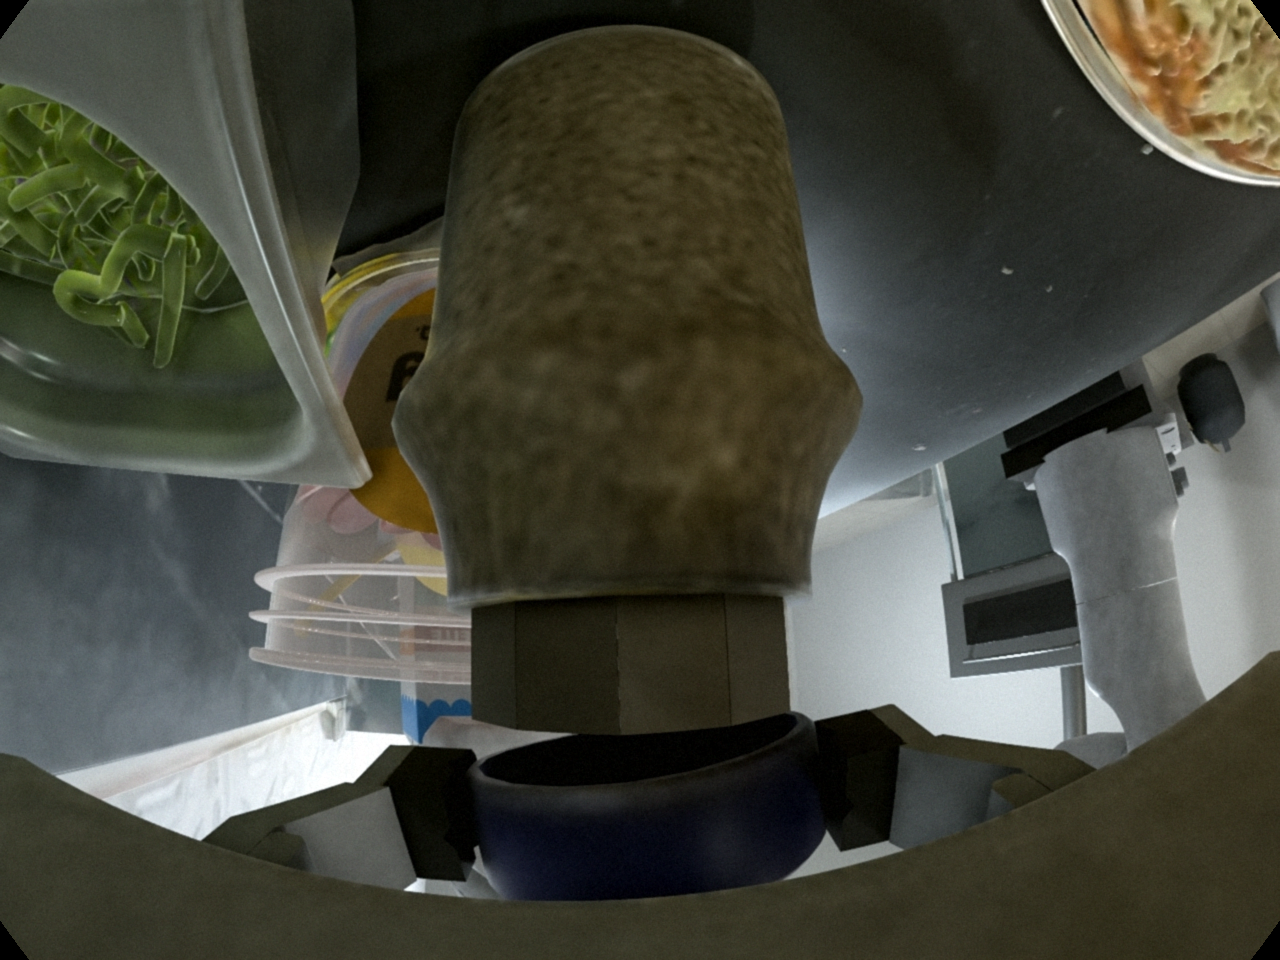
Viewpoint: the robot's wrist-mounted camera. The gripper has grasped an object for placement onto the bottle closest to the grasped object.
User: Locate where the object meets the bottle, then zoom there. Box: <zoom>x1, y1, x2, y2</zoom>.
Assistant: <zoom>420, 380, 1000, 960</zoom>
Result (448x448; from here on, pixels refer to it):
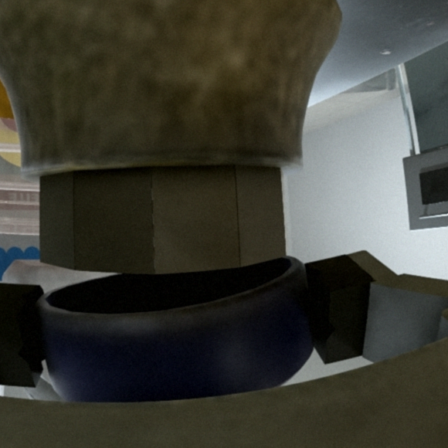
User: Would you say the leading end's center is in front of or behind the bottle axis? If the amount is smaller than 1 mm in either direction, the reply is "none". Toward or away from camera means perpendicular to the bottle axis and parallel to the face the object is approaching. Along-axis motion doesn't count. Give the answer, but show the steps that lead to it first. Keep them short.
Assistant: Leading end at [168, 281], bottle at [165, 257]
Gap along the axis ≈ 5.7 mm
Pushed straight on, it lands at [167, 255]
Its miss has a component of 1.5 px away from the viewer
Scale that way ≈ 0.44 px/mm
Offset = 1.5 / 0.44 = 3.4 mm
Final answer: Behind
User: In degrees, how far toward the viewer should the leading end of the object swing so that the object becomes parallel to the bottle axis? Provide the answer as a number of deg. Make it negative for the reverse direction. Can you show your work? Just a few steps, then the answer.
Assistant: Leading end at [168, 281]
20 mm back along its center line: [183, 365]
If it were straight, that would be at [172, 366]
The difference has a component of 0.4 px away from the viewer
At about 1.51 px/mm, that's 0.4 / 1.51 = 0.3 mm
Its tail end leans asin(0.3 / 20) = 1° that way, so its leading end points toward the viewer
Final answer: -1
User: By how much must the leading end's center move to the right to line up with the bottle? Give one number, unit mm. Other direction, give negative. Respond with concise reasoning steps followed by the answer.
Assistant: Leading end at [168, 281], bottle at [165, 257]
Gap along the axis ≈ 5.7 mm
Pushed straight on, it lands at [167, 255]
Its miss has a component of 2.5 px to the right
Scale that way ≈ 4.8 px/mm
Offset = 2.5 / 4.8 = 0.5 mm
Final answer: -0.5
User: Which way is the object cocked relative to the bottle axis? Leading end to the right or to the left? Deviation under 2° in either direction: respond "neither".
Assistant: Left
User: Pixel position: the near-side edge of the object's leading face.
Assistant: [170, 312]
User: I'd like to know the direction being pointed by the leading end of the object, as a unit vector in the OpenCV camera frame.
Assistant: [-0.15, -0.94, 0.31]
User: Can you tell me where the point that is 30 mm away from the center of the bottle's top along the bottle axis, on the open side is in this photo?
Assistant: [170, 389]
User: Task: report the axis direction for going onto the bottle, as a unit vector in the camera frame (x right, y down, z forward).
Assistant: [-0.04, -0.94, 0.33]
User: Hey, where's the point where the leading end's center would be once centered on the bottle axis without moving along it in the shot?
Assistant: [166, 284]
